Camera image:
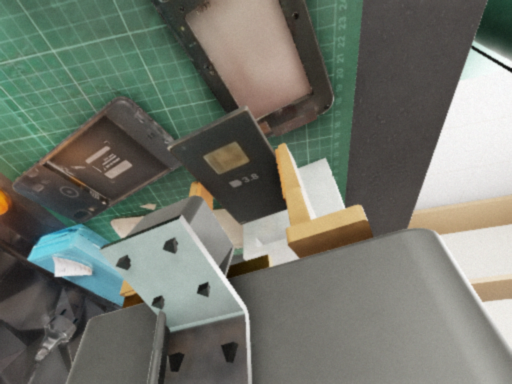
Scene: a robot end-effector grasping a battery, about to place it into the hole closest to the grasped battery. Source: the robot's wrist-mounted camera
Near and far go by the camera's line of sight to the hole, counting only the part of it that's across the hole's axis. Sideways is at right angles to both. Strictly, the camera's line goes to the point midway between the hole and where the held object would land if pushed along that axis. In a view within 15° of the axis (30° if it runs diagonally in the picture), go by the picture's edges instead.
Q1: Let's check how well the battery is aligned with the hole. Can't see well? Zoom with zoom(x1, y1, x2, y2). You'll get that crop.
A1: zoom(160, 70, 350, 260)
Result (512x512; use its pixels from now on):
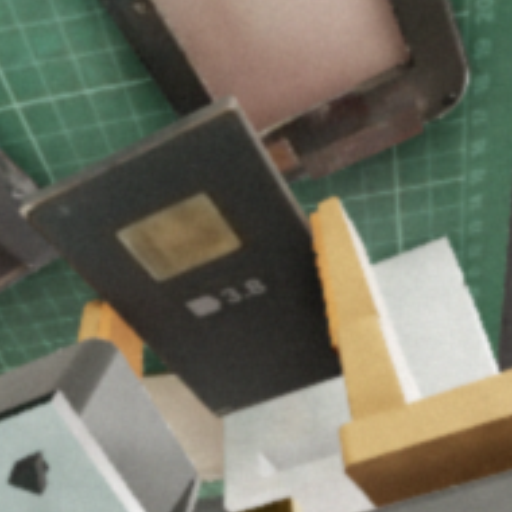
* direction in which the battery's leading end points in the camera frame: [0.46, 0.60, 0.66]
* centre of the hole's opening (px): (341, 438)
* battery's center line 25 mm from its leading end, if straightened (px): (252, 325)
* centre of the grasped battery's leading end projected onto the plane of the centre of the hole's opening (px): (344, 445)
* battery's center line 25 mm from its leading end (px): (251, 325)
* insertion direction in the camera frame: [0.45, 0.60, 0.66]
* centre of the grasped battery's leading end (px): (298, 385)
